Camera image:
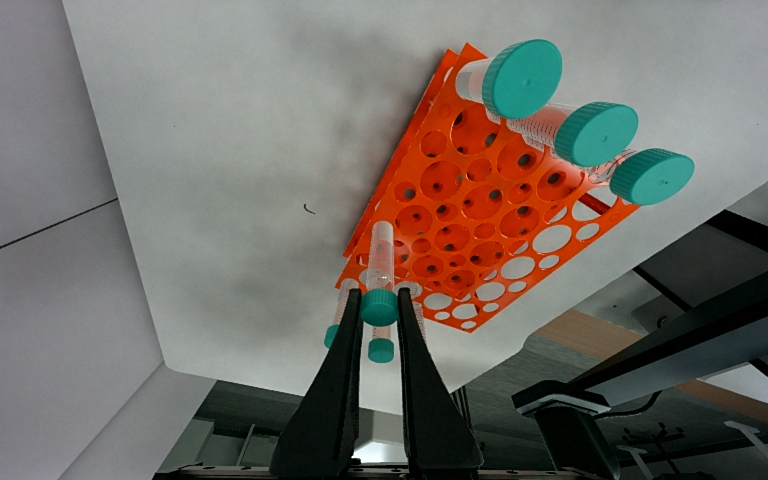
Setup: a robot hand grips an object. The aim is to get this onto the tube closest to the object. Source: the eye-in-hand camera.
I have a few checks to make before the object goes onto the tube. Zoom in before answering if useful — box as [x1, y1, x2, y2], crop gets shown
[350, 250, 450, 350]
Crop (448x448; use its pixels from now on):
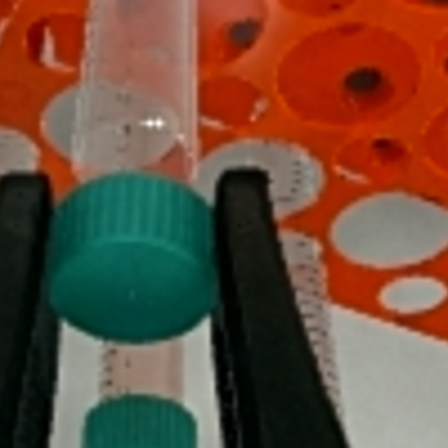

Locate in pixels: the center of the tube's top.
[134, 164]

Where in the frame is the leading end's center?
[135, 226]

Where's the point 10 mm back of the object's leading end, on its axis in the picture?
[131, 293]

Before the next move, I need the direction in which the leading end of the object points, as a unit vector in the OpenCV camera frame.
[0.03, -0.59, 0.81]

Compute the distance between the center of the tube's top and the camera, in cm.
13.3 cm

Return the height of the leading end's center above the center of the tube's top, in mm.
5.6

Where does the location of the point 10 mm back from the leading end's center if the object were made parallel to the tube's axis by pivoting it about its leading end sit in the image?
[131, 293]

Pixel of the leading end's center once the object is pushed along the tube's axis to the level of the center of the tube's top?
[136, 192]

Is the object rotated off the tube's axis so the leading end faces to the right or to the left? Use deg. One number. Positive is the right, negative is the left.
0

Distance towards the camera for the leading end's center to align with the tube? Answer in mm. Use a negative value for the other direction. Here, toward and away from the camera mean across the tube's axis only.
5.6

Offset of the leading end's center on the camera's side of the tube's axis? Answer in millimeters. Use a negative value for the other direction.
-5.6
